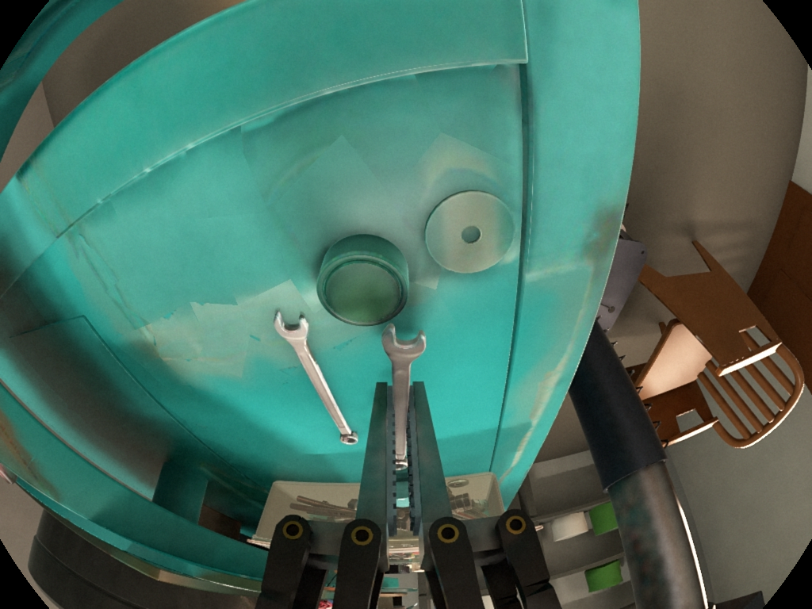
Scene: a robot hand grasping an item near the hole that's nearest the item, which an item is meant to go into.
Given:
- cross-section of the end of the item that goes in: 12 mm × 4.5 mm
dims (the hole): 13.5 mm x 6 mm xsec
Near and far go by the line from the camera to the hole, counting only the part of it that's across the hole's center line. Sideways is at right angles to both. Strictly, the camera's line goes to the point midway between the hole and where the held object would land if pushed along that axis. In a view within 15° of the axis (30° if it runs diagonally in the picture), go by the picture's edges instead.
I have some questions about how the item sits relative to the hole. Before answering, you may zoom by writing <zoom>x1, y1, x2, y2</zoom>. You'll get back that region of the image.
<zoom>340, 420, 440, 520</zoom>
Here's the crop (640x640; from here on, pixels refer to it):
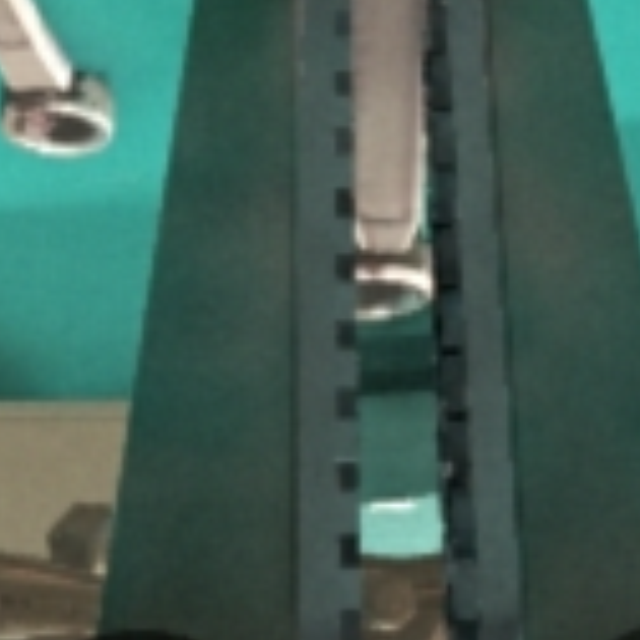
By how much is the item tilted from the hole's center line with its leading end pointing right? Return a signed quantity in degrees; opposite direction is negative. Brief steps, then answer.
Leading end at (363, 296)
50 mm back along its center line: (360, 53)
If it were straight, that would be at (262, 43)
The difference has a component of 86.8 px right
At about 14.36 px/mm, that's 86.8 / 14.36 = 6.0 mm
Its rear end leans asin(6.0 / 50) = 7° that way, so its leading end points left
Answer: -7
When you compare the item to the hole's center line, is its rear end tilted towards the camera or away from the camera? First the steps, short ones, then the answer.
If it were straight, the item would be seen about 23° from end-on
It's seen about 20° from end-on
Its rear end leans 23 - 20 = 3° towards the camera, so its leading end points away from the camera
Answer: towards
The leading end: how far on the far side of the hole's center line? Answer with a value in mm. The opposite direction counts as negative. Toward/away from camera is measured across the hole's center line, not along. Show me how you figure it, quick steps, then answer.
Leading end at (363, 296), hole at (378, 365)
Gap along the axis ≈ 11.4 mm
Pushed straight in, it lands at (380, 337)
Its miss has a component of 25.2 px away from the camera
Scale that way ≈ 9.63 px/mm
Offset = 25.2 / 9.63 = 2.6 mm
Answer: 2.6
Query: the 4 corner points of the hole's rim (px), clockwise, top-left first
(306, 340), (449, 331), (451, 390), (306, 398)
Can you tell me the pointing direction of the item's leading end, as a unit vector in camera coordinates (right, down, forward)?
[-0.02, 0.75, 0.66]
